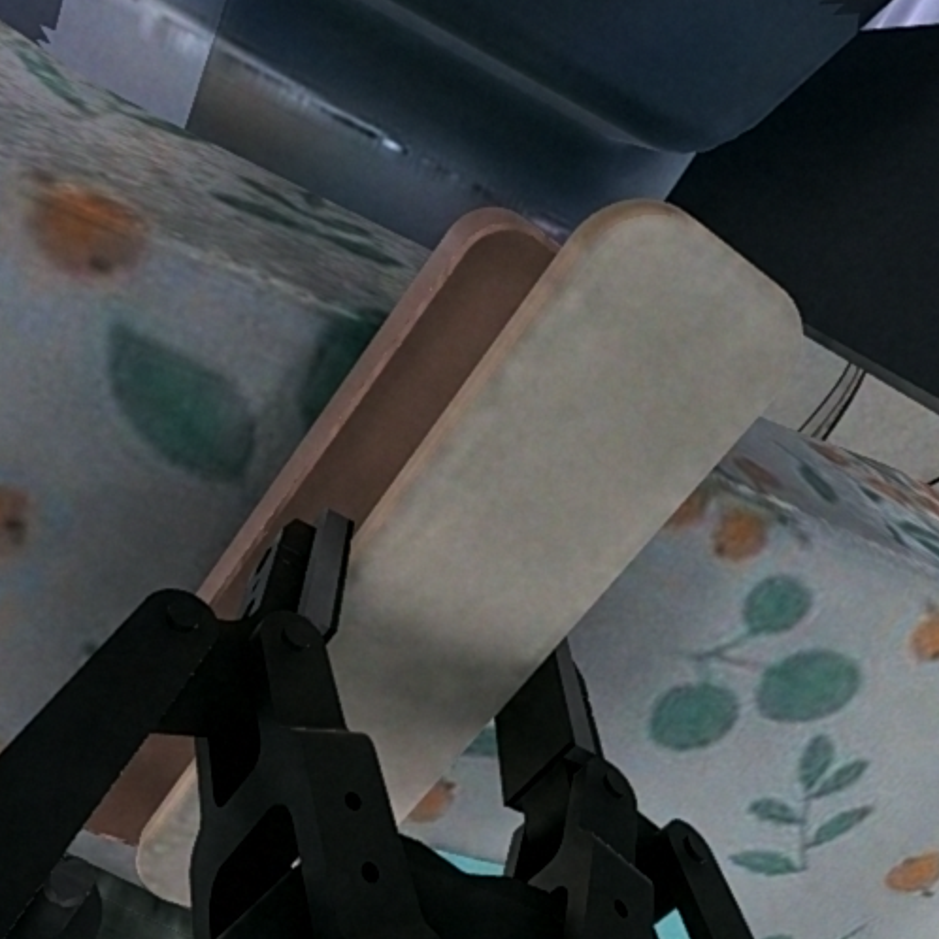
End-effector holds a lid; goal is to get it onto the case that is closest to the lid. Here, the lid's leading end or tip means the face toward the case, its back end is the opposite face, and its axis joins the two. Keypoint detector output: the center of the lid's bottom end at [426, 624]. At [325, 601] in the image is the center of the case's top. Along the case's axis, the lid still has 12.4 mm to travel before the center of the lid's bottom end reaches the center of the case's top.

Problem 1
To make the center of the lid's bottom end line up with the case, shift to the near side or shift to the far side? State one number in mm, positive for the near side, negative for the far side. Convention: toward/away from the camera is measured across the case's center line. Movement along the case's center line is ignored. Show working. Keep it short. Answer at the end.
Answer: Leading end at [426, 624], case at [325, 601]
Gap along the axis ≈ 12.4 mm
Pushed straight on, it lands at [422, 589]
Its miss has a component of 6.6 px to the near side
Scale that way ≈ 3.41 px/mm
Offset = 6.6 / 3.41 = 1.9 mm
Answer: -1.9
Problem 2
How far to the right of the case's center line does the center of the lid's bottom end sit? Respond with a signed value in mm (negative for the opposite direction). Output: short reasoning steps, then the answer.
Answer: Leading end at [426, 624], case at [325, 601]
Gap along the axis ≈ 12.4 mm
Pushed straight on, it lands at [422, 589]
Its miss has a component of 98.1 px right
Scale that way ≈ 4.26 px/mm
Offset = 98.1 / 4.26 = 23.0 mm
Answer: 23.0
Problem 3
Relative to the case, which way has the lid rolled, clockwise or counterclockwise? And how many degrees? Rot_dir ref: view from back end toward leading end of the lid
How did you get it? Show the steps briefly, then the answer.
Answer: Across its leading end, its midline runs from [324, 576] to [519, 666]
Matched to the case, that would run from [325, 574] to [517, 668]
So it's rolled about 1° counterclockwise
Answer: 1° counterclockwise
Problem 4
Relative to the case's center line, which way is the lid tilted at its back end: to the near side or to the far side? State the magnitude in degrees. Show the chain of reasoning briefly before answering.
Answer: If it were straight, the lid would be seen about 41° from end-on
It's seen about 40° from end-on
Its back end leans 41 - 40 = 1° to the near side, so its leading end points to the far side
Answer: 1° to the near side
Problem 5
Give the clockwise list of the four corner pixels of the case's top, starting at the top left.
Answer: [494, 195], [665, 325], [211, 872], [52, 822]
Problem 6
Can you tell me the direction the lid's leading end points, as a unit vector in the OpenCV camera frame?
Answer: [-0.12, -0.42, 0.90]
